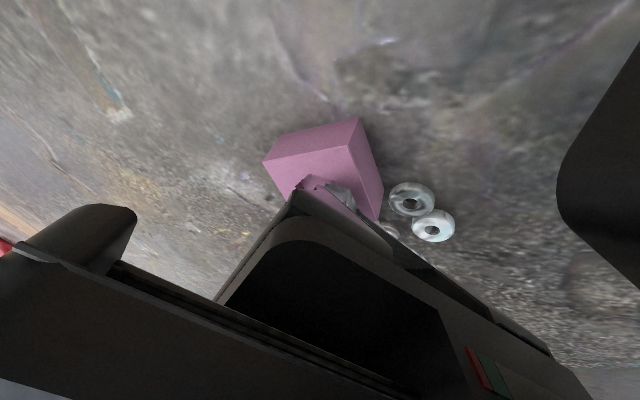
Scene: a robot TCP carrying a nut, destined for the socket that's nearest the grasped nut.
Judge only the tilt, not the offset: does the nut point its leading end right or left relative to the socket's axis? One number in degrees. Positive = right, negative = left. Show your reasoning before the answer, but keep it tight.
Leading end at [334, 200]
10 mm back along its center line: [330, 215]
If it were straight, that would be at [329, 216]
The difference has a component of 0.6 px right
At about 2.26 px/mm, that's 0.6 / 2.26 = 0.3 mm
Its rear end leans asin(0.3 / 10) = 2° that way, so its leading end points left
So: -2

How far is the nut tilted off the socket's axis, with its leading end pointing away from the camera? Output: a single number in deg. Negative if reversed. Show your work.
If it were straight, the nut would be seen about 47° from end-on
It's seen about 42° from end-on
Its rear end leans 47 - 42 = 5° closer to the camera, so its leading end points farther from the camera
So: 5

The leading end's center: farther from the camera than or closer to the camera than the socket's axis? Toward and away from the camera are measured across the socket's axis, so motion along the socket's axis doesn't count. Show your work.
Leading end at [334, 200], socket at [319, 193]
Gap along the axis ≈ 2.7 mm
Pushed straight in, it lands at [336, 196]
Its miss has a component of 3.5 px closer to the camera
Scale that way ≈ 1.43 px/mm
Offset = 3.5 / 1.43 = 2.4 mm
So: Closer
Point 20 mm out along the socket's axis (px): [306, 224]
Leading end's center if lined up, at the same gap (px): [317, 197]
